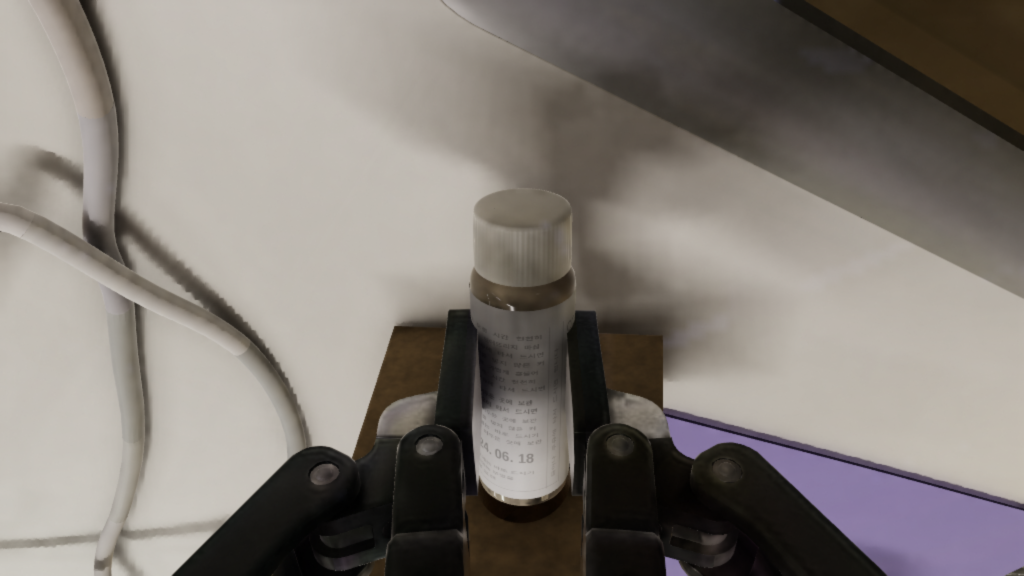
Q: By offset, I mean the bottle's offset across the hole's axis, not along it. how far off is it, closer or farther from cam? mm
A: closer, 1.9 mm
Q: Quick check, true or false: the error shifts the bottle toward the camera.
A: True
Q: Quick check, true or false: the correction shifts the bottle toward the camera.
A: False
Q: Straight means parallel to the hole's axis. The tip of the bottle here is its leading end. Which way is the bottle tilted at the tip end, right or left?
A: Left
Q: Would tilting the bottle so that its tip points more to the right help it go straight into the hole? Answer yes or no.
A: yes
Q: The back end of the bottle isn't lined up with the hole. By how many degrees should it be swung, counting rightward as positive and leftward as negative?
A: -7.4°
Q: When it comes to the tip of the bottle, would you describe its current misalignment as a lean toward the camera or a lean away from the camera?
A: Toward
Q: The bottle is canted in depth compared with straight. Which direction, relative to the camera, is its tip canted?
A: Toward the camera
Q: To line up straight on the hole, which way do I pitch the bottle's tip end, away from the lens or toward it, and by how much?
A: Away from the lens, 14.1°
